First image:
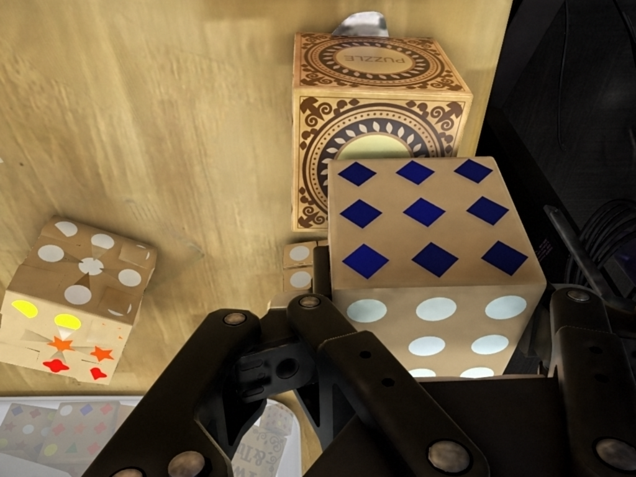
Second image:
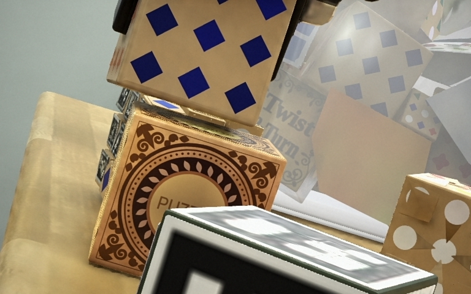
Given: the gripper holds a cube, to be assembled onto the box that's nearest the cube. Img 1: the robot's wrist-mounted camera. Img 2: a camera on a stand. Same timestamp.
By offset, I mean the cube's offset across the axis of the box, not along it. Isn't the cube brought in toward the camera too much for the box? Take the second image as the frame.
No

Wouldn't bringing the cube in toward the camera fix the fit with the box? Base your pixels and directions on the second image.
Yes

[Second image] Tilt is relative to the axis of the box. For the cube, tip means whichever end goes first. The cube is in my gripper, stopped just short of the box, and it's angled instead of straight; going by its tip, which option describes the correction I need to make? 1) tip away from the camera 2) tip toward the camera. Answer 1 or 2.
1

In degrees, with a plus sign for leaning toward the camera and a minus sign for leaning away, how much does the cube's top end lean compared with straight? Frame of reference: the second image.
-5°

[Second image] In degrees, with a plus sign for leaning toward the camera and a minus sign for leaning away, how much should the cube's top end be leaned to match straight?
+5°

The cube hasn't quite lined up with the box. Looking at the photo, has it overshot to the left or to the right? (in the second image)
It has overshot to the left.

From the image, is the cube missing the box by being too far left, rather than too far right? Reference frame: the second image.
Yes

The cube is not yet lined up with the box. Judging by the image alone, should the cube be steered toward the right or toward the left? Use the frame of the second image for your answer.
Toward the right
